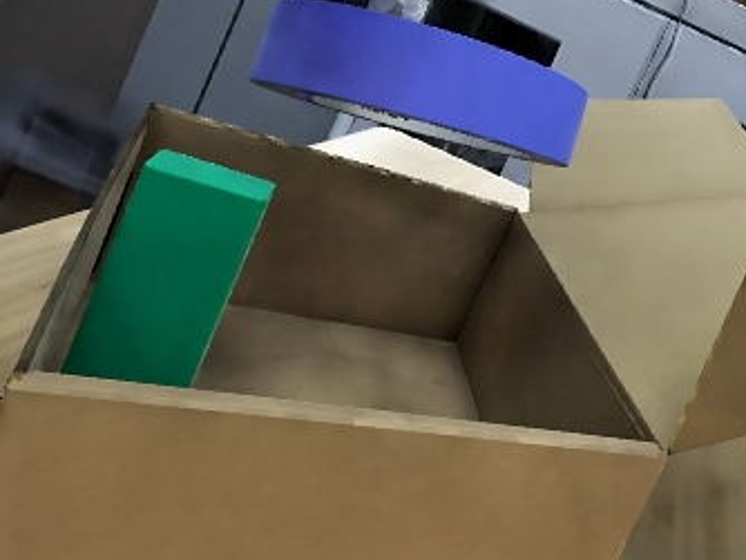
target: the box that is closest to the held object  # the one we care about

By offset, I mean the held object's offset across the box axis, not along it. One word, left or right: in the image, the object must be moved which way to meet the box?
right
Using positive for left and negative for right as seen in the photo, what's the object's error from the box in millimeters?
+2.7 mm
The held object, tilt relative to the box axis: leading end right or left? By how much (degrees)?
right, 5°
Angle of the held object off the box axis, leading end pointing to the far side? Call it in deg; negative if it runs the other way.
-17
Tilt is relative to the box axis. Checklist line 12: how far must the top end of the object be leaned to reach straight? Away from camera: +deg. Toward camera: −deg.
-17°
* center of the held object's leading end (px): (418, 127)
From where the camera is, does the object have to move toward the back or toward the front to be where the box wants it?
front
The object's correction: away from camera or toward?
Toward the camera.
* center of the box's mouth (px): (371, 256)
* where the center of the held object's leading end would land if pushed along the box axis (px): (370, 237)
